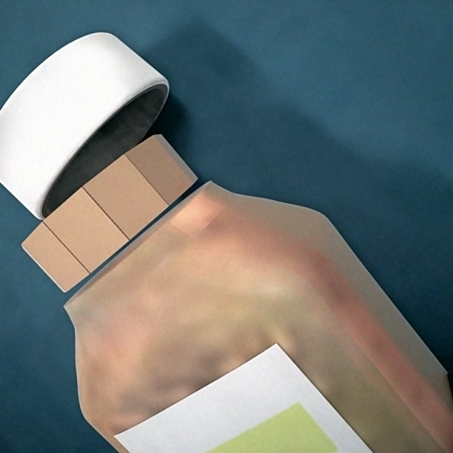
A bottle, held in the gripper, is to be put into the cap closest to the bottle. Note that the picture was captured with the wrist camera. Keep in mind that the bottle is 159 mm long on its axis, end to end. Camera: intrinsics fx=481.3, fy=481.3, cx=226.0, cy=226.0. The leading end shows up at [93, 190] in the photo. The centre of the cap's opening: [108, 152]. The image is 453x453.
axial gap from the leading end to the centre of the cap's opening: 5 mm
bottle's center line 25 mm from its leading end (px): [174, 281]
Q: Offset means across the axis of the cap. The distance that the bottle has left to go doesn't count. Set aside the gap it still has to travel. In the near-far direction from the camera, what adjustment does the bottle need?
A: Move it farther from the camera.
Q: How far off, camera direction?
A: 10 mm too close to the camera.
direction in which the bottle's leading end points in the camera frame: [-0.64, -0.76, -0.14]
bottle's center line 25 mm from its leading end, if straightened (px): [185, 272]
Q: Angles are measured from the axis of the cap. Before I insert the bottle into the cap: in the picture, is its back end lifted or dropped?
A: Dropped
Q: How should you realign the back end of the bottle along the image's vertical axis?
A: Tilt it up
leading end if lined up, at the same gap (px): [125, 168]
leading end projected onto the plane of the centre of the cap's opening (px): [73, 172]
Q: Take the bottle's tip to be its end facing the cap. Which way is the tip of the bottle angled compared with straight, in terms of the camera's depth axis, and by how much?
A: Toward the camera, 5°
